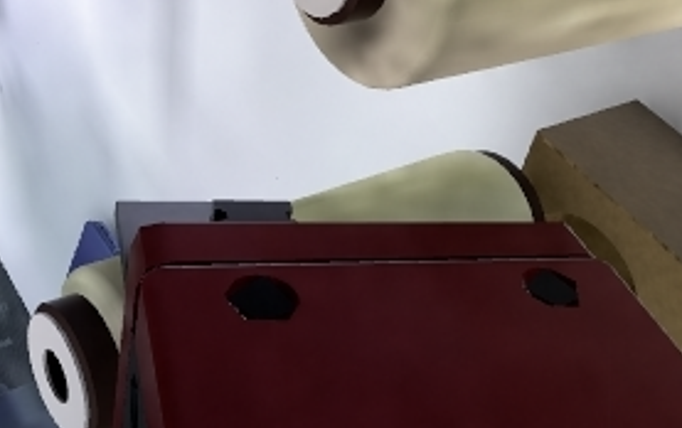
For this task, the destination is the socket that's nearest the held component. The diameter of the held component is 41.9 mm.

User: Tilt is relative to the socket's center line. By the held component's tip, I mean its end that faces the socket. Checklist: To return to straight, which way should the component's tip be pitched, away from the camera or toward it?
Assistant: The tip should be pitched 7° toward the camera.
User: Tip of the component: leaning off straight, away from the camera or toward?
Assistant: Away
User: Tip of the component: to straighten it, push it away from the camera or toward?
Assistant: Toward
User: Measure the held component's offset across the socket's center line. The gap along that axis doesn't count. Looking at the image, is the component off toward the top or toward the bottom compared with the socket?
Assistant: It's off toward the top of the image.
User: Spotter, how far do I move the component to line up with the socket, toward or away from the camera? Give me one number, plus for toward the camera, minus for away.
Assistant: +3 mm
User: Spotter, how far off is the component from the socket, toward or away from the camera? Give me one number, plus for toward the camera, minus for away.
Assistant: -3 mm
